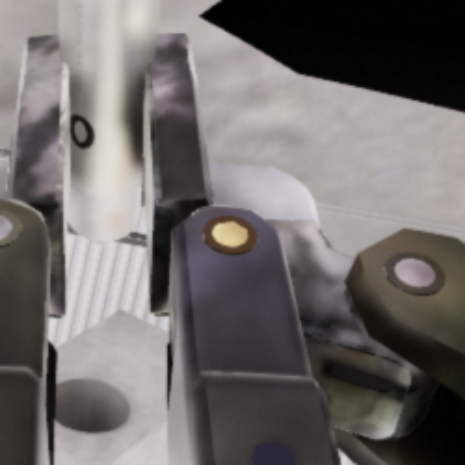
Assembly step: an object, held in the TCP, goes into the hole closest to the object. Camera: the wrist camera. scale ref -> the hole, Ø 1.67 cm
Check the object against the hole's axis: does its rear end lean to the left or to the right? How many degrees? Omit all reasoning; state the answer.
left, 3 degrees
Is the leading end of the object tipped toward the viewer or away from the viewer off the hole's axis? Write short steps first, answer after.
If it were straight, the object would be seen about 64° from end-on
It's seen about 37° from end-on
Its rear end leans 64 - 37 = 27° toward the viewer, so its leading end points away from the viewer
So: away
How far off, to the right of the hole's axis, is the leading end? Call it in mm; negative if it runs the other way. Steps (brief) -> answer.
Leading end at (102, 242), hole at (87, 404)
Gap along the axis ≈ 35.2 mm
Pushed straight in, it lands at (83, 406)
Its miss has a component of 2.9 px to the left
Scale that way ≈ 5.25 px/mm
Offset = 2.9 / 5.25 = 0.6 mm
So: -0.6
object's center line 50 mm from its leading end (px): (108, 26)
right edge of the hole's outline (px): (130, 411)
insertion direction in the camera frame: [-0.06, 0.93, 0.36]
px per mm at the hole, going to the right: 5.2
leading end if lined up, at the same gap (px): (105, 241)
